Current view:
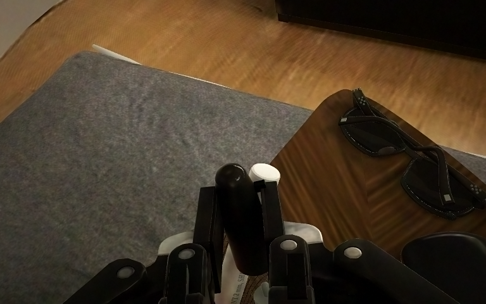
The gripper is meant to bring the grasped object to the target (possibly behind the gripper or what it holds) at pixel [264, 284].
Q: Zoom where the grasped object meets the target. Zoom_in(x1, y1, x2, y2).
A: zoom_in(200, 204, 300, 304)
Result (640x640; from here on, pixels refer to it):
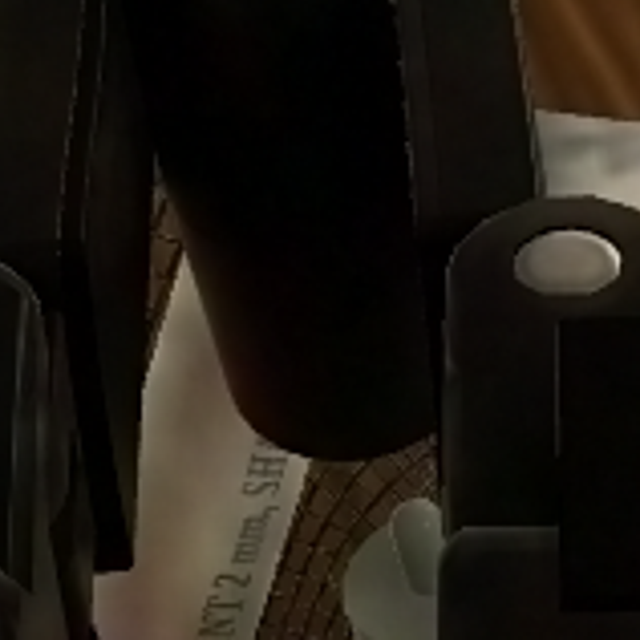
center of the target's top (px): [414, 516]
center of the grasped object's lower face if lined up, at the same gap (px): [356, 352]
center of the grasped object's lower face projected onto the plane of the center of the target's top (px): [416, 513]
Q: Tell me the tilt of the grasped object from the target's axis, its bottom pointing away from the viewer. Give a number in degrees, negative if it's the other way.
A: -9.3
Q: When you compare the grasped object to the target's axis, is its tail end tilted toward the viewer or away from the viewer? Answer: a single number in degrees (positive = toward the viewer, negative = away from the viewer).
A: -9.3
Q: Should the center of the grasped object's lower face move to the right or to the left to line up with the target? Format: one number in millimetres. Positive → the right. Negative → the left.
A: 0
